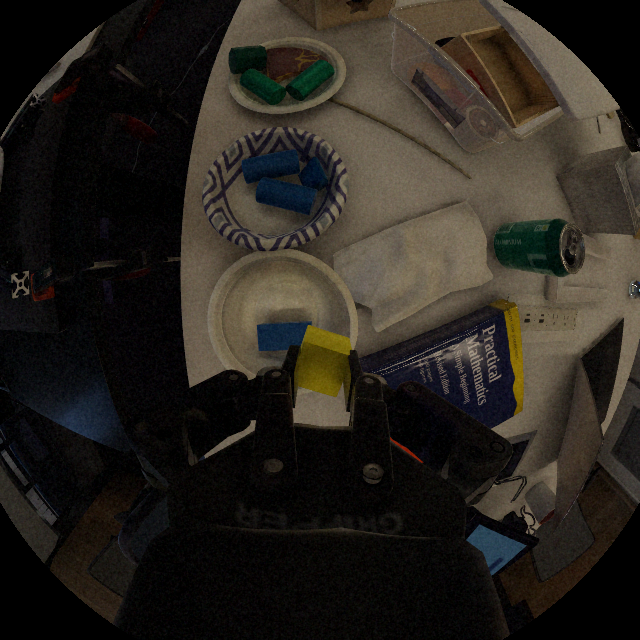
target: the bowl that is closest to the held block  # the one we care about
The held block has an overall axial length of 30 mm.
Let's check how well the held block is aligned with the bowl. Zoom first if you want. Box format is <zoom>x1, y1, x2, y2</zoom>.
<zoom>130, 90, 480, 440</zoom>
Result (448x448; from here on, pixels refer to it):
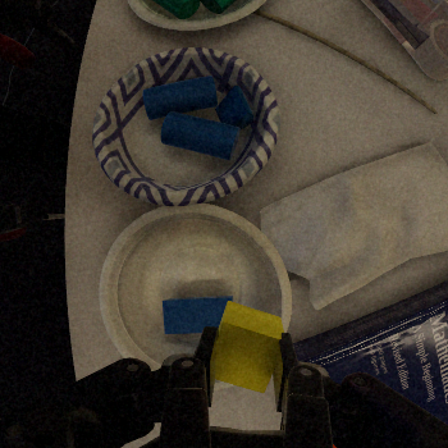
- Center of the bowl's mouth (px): [190, 305]
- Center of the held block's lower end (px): [245, 333]
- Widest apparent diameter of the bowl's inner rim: 176 px
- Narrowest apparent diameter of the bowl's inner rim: 167 px
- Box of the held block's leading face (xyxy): [211, 299, 281, 363]
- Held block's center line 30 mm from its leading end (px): [244, 359]
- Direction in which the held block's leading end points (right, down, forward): [0.02, -0.29, 0.96]
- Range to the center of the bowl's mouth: 25.1 cm
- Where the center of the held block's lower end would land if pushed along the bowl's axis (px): [246, 297]

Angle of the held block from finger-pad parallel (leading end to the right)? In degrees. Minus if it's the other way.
0.2

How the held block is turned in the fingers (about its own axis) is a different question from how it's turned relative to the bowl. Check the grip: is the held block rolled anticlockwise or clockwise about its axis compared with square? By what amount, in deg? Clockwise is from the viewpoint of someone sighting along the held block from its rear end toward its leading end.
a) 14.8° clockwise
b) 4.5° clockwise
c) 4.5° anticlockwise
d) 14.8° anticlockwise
a

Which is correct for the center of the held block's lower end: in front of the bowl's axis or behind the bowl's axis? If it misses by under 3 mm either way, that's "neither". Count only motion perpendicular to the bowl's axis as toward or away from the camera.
In front

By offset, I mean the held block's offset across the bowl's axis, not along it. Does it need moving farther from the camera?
Yes.

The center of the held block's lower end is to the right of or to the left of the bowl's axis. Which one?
Right

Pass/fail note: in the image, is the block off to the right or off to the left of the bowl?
Off to the right
